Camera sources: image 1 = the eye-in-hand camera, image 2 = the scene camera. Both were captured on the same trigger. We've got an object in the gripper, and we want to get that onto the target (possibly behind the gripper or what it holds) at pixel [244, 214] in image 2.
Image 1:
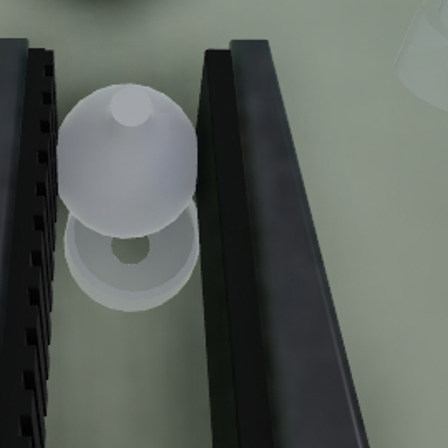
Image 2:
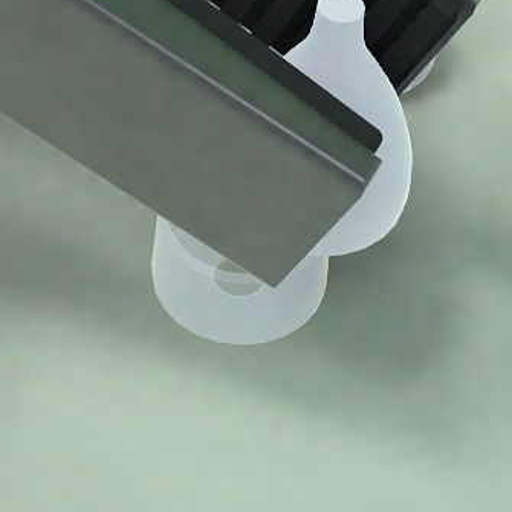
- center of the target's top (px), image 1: (134, 230)
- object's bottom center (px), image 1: (125, 168)
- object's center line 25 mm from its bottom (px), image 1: (131, 109)
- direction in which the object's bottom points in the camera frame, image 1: [-0.02, 0.32, 0.95]
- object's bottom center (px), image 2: (315, 188)
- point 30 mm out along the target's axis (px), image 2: (263, 15)
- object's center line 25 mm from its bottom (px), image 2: (340, 15)
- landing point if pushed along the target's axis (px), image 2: (309, 229)
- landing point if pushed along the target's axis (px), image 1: (123, 180)
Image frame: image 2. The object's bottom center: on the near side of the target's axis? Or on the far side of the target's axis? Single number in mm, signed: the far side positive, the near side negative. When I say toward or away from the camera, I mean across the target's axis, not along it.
-1.2
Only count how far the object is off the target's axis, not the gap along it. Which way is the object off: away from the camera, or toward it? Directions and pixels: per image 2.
toward
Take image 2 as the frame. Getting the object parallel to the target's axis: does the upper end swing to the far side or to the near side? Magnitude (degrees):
near side, 0.8 deg
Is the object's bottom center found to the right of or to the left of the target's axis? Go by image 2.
right
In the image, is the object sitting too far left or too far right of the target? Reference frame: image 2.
Right
